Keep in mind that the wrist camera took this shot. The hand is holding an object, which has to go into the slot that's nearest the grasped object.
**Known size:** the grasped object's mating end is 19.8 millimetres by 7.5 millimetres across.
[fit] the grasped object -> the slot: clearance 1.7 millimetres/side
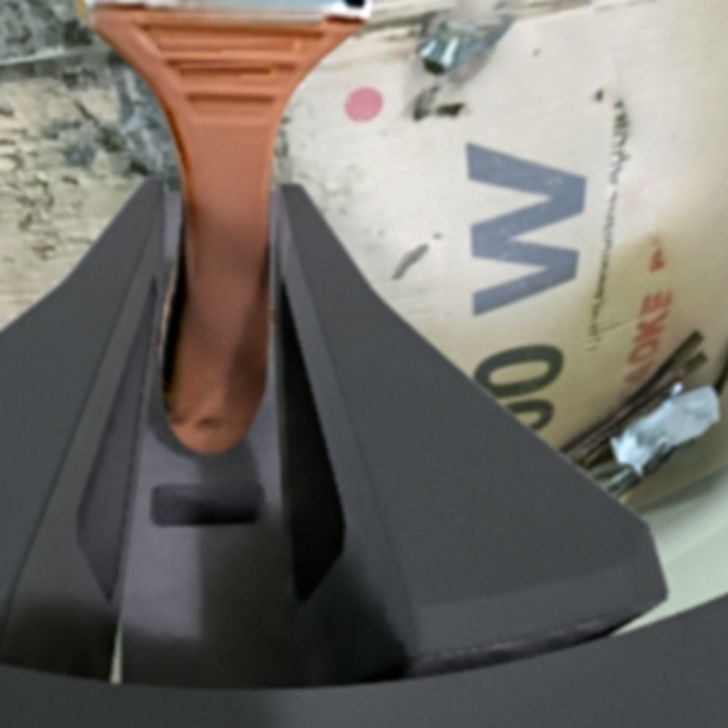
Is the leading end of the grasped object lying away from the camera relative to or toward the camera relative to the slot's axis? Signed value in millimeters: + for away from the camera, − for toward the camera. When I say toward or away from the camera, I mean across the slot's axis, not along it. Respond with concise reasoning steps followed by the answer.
Leading end at [209, 443], slot at [208, 504]
Gap along the axis ≈ 5.6 mm
Pushed straight in, it lands at [209, 456]
Its miss has a component of 47.4 px away from the camera
Scale that way ≈ 3.8 px/mm
Offset = 47.4 / 3.8 = 12.5 mm
Final answer: 12.5
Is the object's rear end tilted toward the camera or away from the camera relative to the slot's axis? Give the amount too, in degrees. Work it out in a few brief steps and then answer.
If it were straight, the object would be seen about 34° from end-on
It's seen about 34° from end-on
Its rear end leans 34 - 34 = 0°
Final answer: 0°
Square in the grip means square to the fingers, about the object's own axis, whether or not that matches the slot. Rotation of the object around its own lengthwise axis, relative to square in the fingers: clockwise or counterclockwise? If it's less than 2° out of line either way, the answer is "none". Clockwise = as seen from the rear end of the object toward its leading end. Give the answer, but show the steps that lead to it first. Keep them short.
Across its leading end, its midline runs from [192, 444] to [226, 442]
Square in the fingers, that would run from [192, 442] to [227, 444]
So it's rolled about 7° counterclockwise
Final answer: Counterclockwise
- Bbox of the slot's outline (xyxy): [149, 481, 267, 526]
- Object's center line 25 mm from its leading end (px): [213, 371]
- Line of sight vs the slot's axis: 29°
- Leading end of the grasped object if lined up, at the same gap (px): [209, 491]
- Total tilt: 1°
